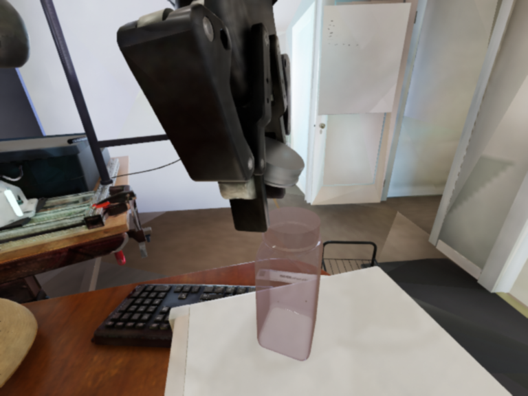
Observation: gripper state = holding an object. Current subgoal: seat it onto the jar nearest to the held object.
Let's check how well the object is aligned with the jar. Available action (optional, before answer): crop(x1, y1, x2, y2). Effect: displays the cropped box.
crop(190, 120, 350, 280)
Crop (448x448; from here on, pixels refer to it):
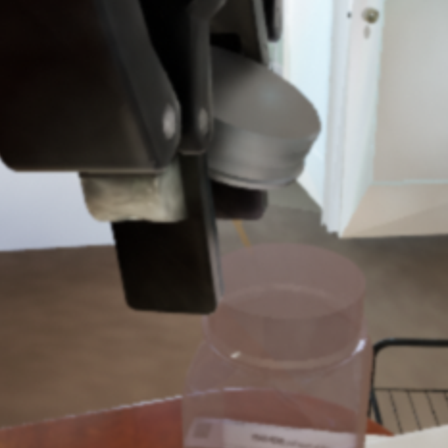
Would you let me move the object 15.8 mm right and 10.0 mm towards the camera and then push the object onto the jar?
Not yet. Swing the object's top 23 degrees left and 11 degrees away from the camera, pivoting on its bottom. Then make that move, and guide it straight on.
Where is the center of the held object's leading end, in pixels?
x=216, y=131
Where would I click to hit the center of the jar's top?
x=284, y=275
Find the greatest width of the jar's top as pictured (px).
160 px
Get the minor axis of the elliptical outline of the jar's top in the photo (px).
76 px
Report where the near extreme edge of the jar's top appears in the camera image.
x=289, y=319
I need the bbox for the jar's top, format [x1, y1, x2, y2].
[206, 242, 365, 318]
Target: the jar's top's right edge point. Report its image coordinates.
x=364, y=275
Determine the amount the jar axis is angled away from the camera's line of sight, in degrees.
61 degrees
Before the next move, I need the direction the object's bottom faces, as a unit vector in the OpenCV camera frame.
[-0.35, 0.76, 0.55]
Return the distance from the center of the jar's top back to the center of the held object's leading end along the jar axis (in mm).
32.8 mm
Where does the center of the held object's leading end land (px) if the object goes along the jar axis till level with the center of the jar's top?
x=220, y=257
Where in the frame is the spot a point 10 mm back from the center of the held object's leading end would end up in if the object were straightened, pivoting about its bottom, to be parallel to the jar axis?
x=215, y=88
